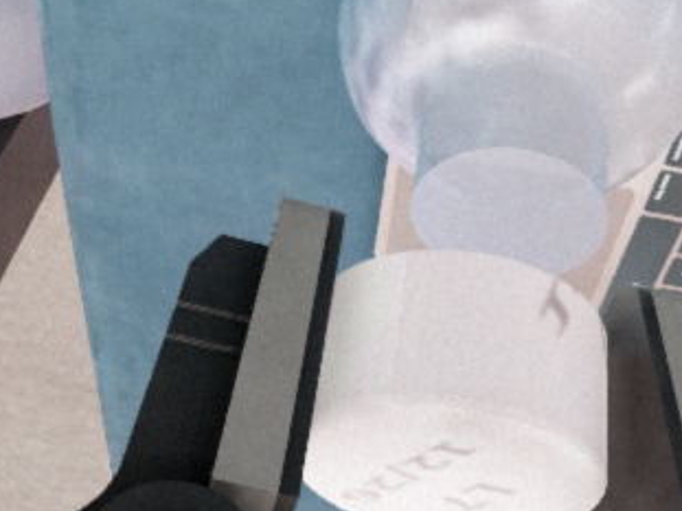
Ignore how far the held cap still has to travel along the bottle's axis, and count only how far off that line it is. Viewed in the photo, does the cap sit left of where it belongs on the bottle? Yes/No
Yes
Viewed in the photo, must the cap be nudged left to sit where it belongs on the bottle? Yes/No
No
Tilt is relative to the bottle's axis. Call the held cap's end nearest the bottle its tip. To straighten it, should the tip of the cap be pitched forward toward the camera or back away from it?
The tip should be pitched back away from the camera.
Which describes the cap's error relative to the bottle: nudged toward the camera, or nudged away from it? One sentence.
It's nudged toward the camera.
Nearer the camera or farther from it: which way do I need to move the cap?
Farther from it.
